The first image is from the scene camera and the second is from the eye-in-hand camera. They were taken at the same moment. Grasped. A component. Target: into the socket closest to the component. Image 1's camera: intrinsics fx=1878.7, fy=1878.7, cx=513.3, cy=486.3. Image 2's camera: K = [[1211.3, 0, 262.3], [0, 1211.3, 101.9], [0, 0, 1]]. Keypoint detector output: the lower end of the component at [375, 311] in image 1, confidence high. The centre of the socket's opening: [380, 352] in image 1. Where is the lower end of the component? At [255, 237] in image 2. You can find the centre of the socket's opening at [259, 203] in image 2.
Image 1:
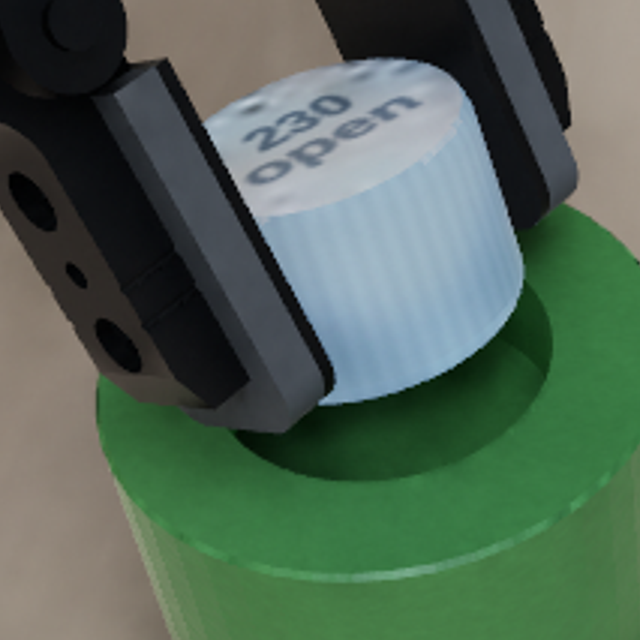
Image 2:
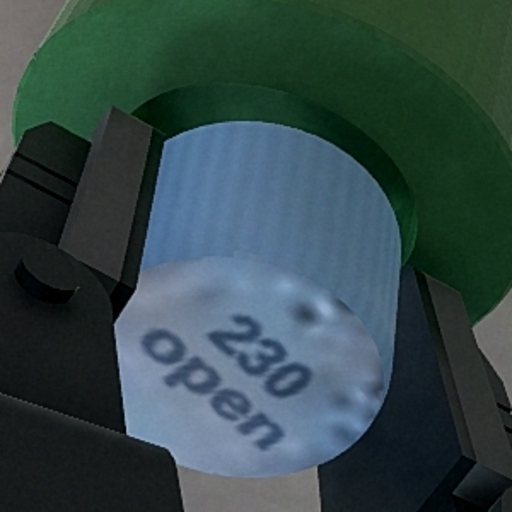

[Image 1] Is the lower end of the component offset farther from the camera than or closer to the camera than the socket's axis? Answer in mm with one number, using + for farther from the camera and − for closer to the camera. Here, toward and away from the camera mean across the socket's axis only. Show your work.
Image 1: leading end at [375, 311], socket at [380, 352]
Image 2: leading end at [255, 237], socket at [259, 203]
Let g be the gap along the axis, d the offset away from image 1's camera, and s the offset to the right in image 1
s ≈ 0.3 mm
In image 1 it looks 4.5 mm out along the axis: 0.73 g + 0.69 d = 4.5
In image 2 it looks 3.9 mm out along the axis: 0.76 g - 0.35 d + 0.54 s = 3.9
Solving: g = 5.3 mm, d = 0.9 mm
Final answer: 0.9

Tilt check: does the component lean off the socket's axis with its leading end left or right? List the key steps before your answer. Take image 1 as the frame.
Leading end at [375, 311]
20 mm back along its center line: [320, 152]
If it were straight, that would be at [347, 167]
The difference has a component of 23.7 px left
At about 9.82 px/mm, that's 23.7 / 9.82 = 2.4 mm
Its back end leans asin(2.4 / 20) = 7° that way, so its leading end points right
Final answer: right

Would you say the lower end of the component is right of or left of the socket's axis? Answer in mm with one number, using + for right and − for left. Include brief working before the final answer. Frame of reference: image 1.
Leading end at [375, 311], socket at [380, 352]
Gap along the axis ≈ 5.3 mm
Pushed straight in, it lands at [382, 346]
Its miss has a component of 2.7 px right
Scale that way ≈ 9.01 px/mm
Offset = 2.7 / 9.01 = 0.3 mm
Final answer: 0.3

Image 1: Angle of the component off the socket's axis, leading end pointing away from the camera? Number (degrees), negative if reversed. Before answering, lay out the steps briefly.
If it were straight, the component would be seen about 48° from end-on
It's seen about 59° from end-on
Its back end leans 59 - 48 = 11° farther from the camera, so its leading end points closer to the camera
Final answer: -11

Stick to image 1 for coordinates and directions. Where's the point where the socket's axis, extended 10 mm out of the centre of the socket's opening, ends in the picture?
[367, 286]

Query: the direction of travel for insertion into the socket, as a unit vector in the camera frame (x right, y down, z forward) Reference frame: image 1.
[0.09, 0.66, 0.74]

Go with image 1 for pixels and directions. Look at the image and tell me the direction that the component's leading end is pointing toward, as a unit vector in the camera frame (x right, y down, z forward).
[0.24, 0.76, 0.61]

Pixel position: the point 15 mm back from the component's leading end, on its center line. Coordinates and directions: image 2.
[239, 325]

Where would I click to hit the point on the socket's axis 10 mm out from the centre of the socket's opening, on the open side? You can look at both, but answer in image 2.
[237, 265]

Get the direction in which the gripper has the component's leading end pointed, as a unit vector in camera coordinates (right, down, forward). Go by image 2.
[0.11, -0.54, 0.84]

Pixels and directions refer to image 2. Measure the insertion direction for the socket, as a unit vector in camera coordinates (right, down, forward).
[0.25, -0.66, 0.71]

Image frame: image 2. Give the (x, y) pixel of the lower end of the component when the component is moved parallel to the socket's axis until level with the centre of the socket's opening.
[267, 204]
